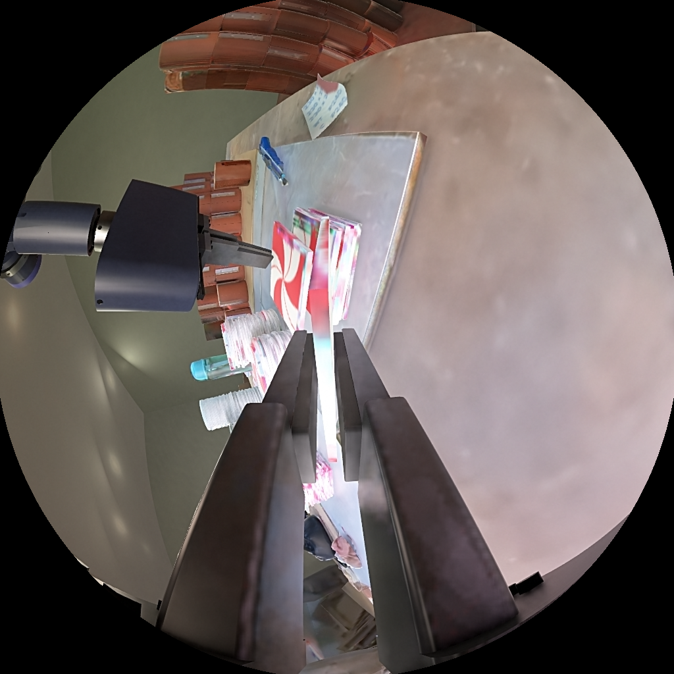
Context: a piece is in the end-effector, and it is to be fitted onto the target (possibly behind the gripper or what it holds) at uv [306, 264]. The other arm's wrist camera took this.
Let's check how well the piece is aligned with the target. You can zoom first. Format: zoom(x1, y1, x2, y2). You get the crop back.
zoom(190, 220, 410, 440)
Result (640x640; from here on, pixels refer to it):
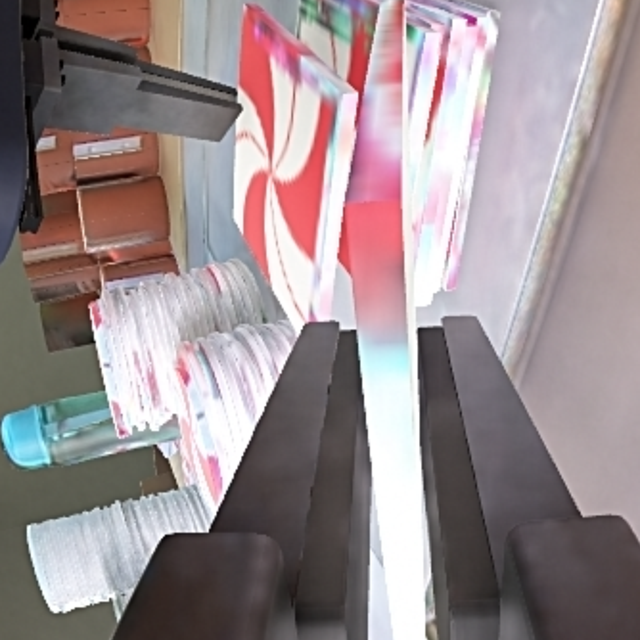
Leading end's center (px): (285, 169)
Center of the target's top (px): (337, 128)
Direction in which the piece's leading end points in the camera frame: [0.86, -0.20, 0.47]
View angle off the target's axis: 66°
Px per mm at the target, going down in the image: 2.7
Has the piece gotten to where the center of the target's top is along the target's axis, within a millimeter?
No
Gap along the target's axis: 18.4 mm
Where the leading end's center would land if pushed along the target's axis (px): (331, 164)
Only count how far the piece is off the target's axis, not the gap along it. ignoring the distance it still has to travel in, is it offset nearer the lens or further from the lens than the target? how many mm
further from the lens, 8.0 mm
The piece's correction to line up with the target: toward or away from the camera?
Toward
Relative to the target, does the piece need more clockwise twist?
No.
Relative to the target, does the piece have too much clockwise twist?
Yes.
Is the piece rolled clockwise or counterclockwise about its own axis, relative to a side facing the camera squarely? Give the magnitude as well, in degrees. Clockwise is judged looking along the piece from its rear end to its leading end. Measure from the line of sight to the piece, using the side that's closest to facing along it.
29° clockwise
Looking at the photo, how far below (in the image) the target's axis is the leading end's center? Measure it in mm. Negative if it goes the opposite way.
13.1
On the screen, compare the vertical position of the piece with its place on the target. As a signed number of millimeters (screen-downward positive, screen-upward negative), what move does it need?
-13.1 mm
